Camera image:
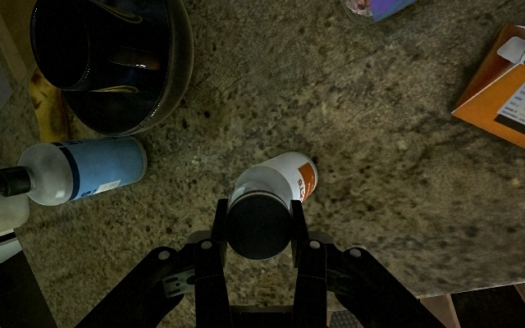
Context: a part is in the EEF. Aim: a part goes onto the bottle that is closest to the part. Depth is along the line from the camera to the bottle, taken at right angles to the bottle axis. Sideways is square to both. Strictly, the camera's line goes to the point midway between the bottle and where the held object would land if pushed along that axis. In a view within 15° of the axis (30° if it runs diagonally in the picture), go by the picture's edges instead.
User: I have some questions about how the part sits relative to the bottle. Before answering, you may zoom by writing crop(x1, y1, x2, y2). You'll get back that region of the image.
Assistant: crop(200, 140, 350, 290)
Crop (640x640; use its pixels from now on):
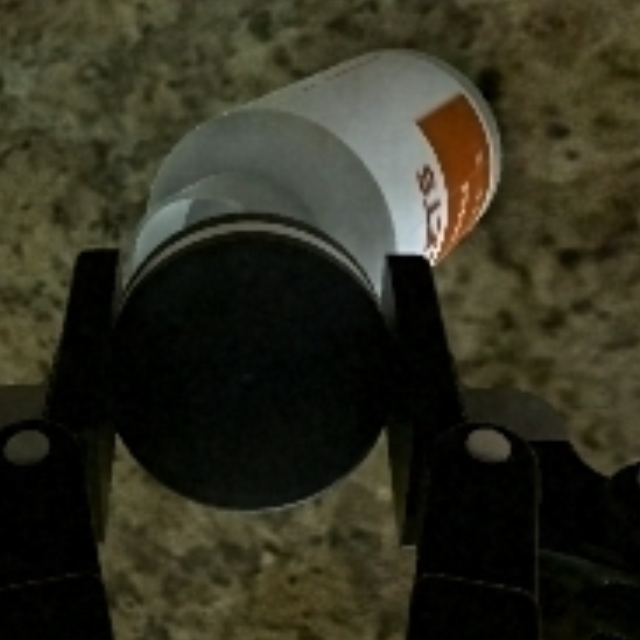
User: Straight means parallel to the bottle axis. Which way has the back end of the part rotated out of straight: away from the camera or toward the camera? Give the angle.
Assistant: Toward the camera, 21°
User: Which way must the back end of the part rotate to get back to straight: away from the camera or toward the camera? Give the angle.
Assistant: Away from the camera, 21°
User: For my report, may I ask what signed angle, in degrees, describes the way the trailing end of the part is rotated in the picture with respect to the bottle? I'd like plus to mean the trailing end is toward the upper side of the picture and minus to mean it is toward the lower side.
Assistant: -16°
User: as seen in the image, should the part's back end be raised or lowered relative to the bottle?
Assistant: it should be raised.
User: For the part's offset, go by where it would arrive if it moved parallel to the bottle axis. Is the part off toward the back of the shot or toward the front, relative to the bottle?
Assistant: Toward the front
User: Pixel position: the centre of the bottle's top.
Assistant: [207, 282]
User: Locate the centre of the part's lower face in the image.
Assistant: [249, 341]
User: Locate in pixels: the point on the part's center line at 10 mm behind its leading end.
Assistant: [250, 369]
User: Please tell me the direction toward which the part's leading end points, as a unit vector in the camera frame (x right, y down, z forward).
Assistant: [-0.02, -0.19, 0.98]
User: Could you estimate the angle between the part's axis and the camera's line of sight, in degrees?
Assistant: 22
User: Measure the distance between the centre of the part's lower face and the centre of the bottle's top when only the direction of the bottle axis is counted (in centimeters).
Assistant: 2.03
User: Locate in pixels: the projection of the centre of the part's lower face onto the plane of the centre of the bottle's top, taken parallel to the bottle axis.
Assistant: [304, 295]
